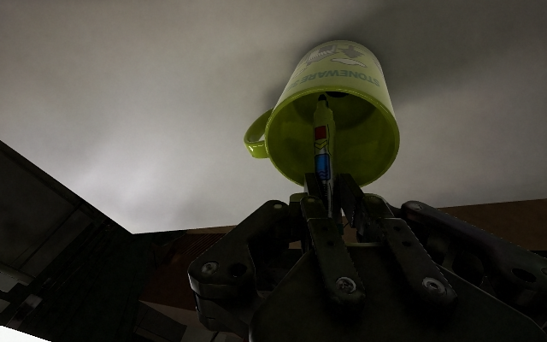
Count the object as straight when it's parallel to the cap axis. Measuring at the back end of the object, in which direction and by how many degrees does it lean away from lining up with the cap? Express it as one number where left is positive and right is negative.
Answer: -15°

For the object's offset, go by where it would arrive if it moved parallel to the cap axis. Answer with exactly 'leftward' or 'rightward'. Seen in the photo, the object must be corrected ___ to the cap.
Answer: rightward

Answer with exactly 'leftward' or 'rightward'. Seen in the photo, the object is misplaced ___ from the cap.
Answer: leftward

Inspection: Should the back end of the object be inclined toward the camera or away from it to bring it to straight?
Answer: The back end should be inclined 2° away from the camera.
